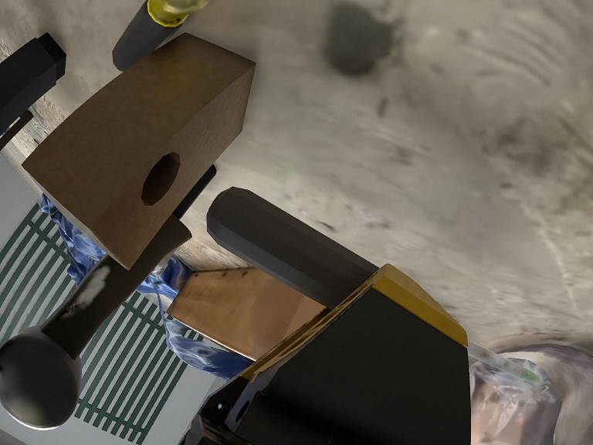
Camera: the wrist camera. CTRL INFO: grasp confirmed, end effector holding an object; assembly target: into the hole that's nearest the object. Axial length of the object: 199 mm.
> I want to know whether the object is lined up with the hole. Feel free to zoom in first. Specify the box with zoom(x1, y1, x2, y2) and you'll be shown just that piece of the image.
zoom(70, 80, 350, 360)
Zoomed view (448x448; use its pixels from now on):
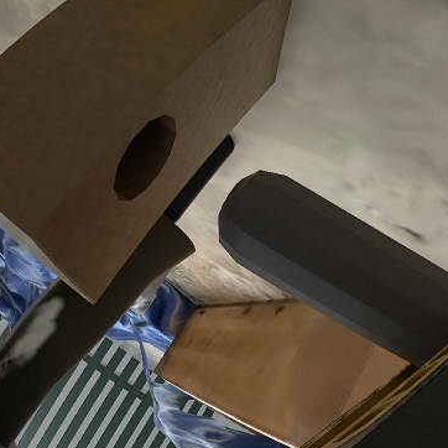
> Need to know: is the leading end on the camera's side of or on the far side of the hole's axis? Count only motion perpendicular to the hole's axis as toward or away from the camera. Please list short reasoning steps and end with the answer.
Leading end at [230, 199], hole at [146, 158]
Gap along the axis ≈ 25.7 mm
Pushed straight in, it lands at [148, 148]
Its miss has a component of 3.7 px towards the camera
Scale that way ≈ 1.65 px/mm
Offset = 3.7 / 1.65 = 2.2 mm
Final answer: camera's side
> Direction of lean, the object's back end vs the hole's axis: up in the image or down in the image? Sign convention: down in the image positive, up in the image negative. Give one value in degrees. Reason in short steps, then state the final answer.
Leading end at [230, 199]
50 mm back along its center line: [412, 306]
If it were straight, that would be at [411, 308]
The difference has a component of 2.9 px up in the image
At about 4.21 px/mm, that's 2.9 / 4.21 = 0.7 mm
Its back end leans asin(0.7 / 50) = 1° that way, so its leading end points down in the image
Final answer: -1
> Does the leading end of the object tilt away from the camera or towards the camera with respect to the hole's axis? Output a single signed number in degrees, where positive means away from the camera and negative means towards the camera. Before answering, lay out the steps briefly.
Leading end at [230, 199]
50 mm back along its center line: [412, 306]
If it were straight, that would be at [411, 308]
The difference has a component of 0.1 px away from the camera
At about 0.87 px/mm, that's 0.1 / 0.87 = 0.1 mm
Its back end leans asin(0.1 / 50) = 0° that way
Final answer: 0
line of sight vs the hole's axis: 65 degrees
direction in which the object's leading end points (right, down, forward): [-0.86, -0.50, -0.03]
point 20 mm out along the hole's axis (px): [208, 198]
